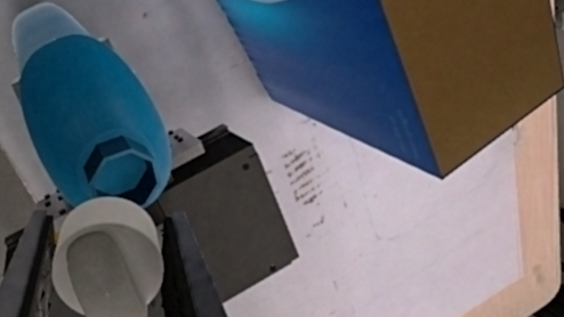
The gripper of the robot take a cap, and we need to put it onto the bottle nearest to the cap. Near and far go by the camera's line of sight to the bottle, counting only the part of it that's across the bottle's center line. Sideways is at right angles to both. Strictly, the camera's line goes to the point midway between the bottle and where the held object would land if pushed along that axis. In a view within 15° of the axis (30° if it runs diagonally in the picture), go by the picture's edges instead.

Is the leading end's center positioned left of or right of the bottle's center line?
Left
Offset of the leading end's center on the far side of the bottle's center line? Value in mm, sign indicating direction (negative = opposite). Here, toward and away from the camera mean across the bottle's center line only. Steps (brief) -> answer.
Leading end at [108, 240], bottle at [126, 183]
Gap along the axis ≈ 15.8 mm
Pushed straight on, it lands at [98, 214]
Its miss has a component of 15.3 px away from the camera
Scale that way ≈ 2.4 px/mm
Offset = 15.3 / 2.4 = 6.4 mm
Answer: 6.4
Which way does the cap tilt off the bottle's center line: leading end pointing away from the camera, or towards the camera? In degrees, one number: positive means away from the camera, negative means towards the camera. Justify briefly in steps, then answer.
Leading end at [108, 240]
20 mm back along its center line: [107, 283]
If it were straight, that would be at [124, 283]
The difference has a component of 5.9 px towards the camera
At about 2.82 px/mm, that's 5.9 / 2.82 = 2.1 mm
Its tail end leans asin(2.1 / 20) = 6° that way, so its leading end points away from the camera
Answer: 6
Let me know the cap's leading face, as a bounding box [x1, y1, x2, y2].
[59, 197, 156, 281]
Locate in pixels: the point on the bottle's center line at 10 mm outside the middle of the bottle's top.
[134, 197]
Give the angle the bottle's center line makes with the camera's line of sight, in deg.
32°
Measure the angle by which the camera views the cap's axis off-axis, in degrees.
35°
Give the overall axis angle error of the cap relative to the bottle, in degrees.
13°
